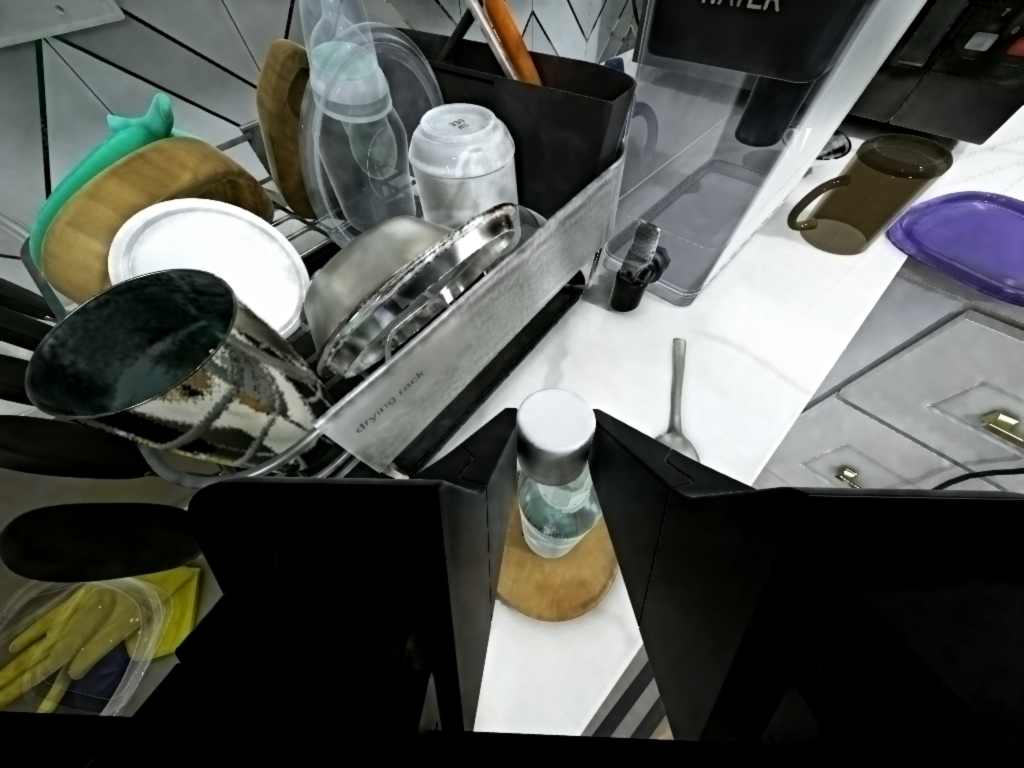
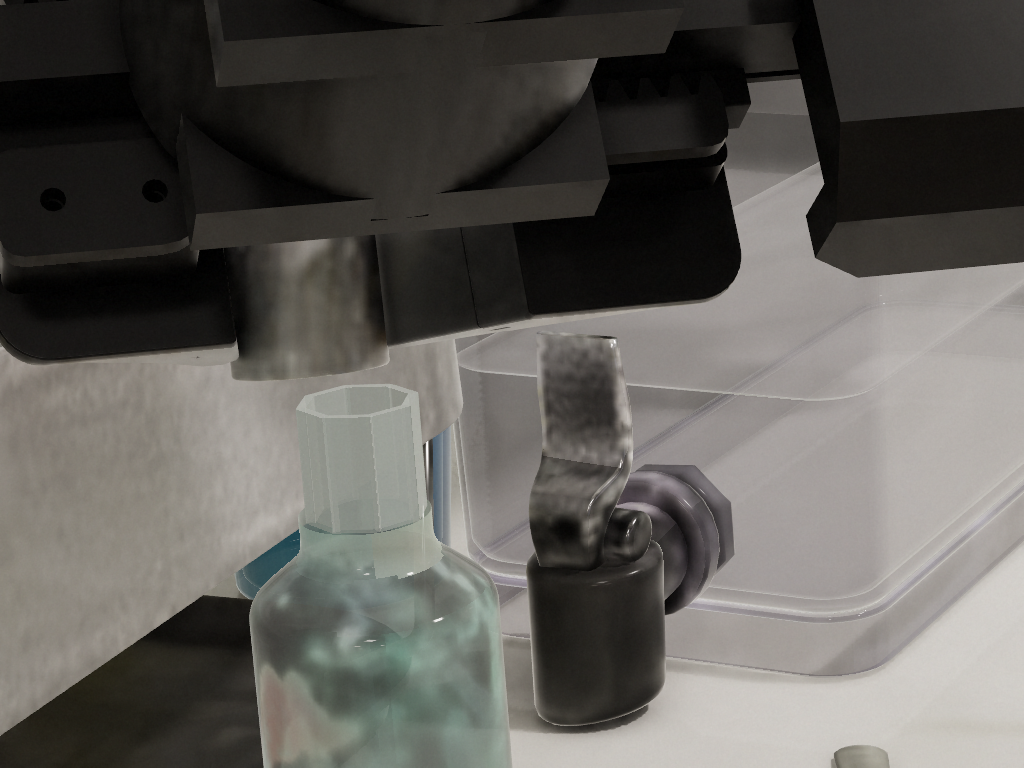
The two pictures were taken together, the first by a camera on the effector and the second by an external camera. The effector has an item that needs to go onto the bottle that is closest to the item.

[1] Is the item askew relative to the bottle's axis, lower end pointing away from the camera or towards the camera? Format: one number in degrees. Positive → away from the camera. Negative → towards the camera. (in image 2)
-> -10
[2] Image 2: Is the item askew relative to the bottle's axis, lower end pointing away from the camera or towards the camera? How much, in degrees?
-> Towards, 10°
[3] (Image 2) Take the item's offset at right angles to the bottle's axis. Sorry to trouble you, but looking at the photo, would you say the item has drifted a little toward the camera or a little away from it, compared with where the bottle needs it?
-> away
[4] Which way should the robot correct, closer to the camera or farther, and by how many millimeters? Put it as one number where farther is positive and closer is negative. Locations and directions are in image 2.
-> -3 mm
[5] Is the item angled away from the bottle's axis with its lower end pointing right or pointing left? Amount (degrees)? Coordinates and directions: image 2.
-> Right, 1°
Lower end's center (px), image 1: [551, 453]
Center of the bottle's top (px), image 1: [568, 469]
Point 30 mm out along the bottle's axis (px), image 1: [580, 435]
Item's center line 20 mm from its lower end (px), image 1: [555, 418]
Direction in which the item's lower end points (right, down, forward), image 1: [0.04, 0.66, 0.75]
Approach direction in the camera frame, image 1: [0.05, 0.52, 0.86]
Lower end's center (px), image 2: [311, 370]
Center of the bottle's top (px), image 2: [357, 400]
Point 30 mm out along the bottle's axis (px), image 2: [340, 198]
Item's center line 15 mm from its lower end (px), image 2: [300, 268]
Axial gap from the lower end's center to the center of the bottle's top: 4 mm
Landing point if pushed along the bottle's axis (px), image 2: [313, 398]
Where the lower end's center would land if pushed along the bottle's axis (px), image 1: [551, 457]
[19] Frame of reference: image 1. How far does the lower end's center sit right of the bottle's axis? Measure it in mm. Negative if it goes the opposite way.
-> -7
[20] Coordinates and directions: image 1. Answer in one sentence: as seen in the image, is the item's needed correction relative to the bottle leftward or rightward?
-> Its needed correction is rightward.
